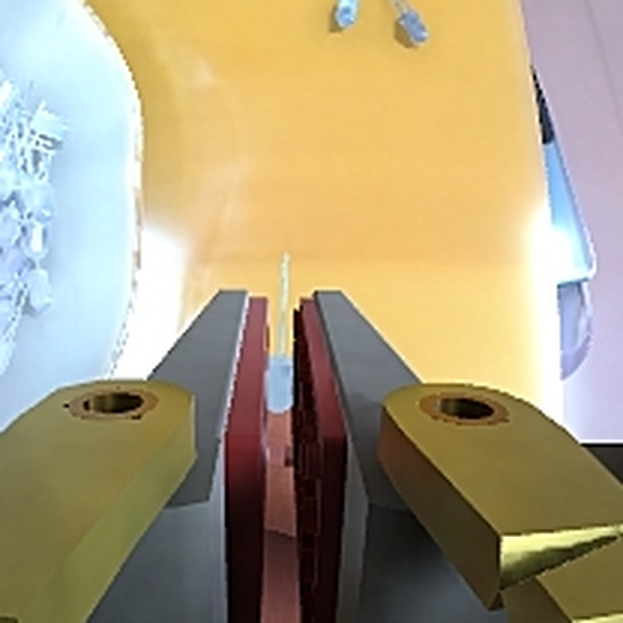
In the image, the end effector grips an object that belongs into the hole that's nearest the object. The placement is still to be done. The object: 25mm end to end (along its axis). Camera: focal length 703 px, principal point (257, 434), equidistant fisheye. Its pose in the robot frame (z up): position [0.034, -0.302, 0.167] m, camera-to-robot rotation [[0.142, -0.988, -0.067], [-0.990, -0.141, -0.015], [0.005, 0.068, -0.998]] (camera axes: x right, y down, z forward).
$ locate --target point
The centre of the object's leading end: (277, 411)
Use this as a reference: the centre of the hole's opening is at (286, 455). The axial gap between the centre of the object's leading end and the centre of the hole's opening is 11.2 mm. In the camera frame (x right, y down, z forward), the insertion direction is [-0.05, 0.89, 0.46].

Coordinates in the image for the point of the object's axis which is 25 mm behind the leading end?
(284, 253)
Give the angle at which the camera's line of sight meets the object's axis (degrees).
69 degrees
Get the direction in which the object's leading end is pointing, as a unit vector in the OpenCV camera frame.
[-0.03, 0.92, 0.39]
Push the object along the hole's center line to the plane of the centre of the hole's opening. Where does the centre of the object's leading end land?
(273, 472)
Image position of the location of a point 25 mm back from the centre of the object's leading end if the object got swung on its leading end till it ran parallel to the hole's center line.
(289, 256)
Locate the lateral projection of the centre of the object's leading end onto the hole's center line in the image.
(291, 396)
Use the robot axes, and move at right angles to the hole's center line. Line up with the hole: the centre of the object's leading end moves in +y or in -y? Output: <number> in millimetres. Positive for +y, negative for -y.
-2
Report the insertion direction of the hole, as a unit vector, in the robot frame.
[-0.91, -0.08, -0.40]
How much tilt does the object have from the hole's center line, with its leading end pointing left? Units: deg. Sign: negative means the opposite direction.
-1
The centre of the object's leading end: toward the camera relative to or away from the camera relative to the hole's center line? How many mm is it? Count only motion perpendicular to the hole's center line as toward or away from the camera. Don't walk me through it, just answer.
Toward, 6 mm
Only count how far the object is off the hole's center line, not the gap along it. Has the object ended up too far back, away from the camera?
No
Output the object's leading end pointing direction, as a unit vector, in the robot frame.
[-0.94, -0.10, -0.33]
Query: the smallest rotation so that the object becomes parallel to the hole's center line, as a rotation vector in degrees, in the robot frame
[1, -4, -1]
